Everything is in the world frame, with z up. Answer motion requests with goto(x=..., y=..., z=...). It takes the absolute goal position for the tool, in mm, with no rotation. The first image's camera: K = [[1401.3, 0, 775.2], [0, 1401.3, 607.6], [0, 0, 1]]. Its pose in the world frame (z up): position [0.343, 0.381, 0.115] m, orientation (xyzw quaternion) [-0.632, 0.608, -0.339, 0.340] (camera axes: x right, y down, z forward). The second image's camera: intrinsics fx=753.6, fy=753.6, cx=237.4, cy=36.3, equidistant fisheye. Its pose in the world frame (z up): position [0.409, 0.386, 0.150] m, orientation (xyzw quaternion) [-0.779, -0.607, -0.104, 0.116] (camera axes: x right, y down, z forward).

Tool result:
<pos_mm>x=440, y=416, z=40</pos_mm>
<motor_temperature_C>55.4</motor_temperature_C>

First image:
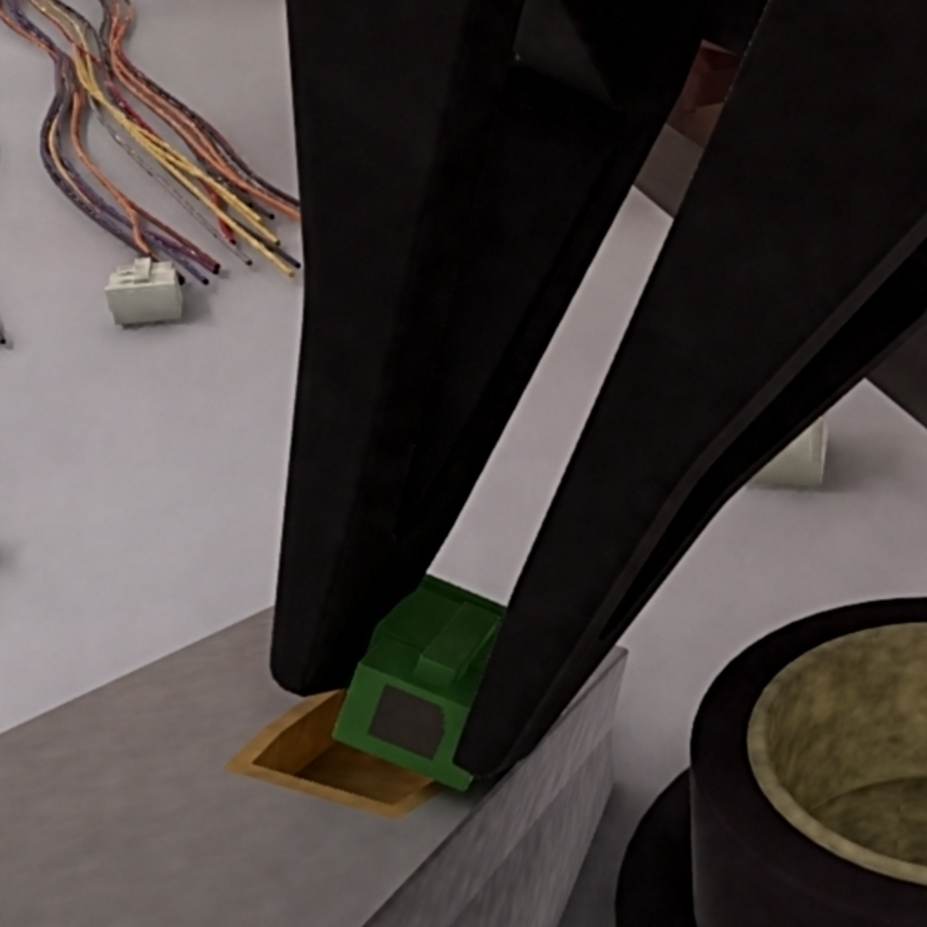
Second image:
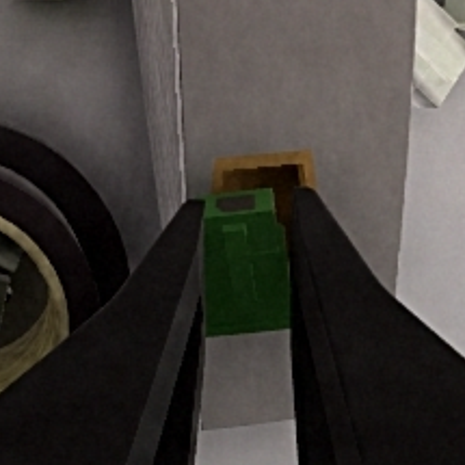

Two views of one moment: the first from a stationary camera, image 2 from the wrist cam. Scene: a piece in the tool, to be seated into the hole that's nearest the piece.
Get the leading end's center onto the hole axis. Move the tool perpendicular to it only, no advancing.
goto(x=439, y=420, z=41)

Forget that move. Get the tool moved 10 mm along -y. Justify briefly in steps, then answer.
Now at x=440, y=416, z=40
Move by x=0, y=-10, z=0
x: 440 + 0 = 440
y: 416 - 10 = 406
z: 40 + 0 = 40
Answer: goto(x=440, y=406, z=40)
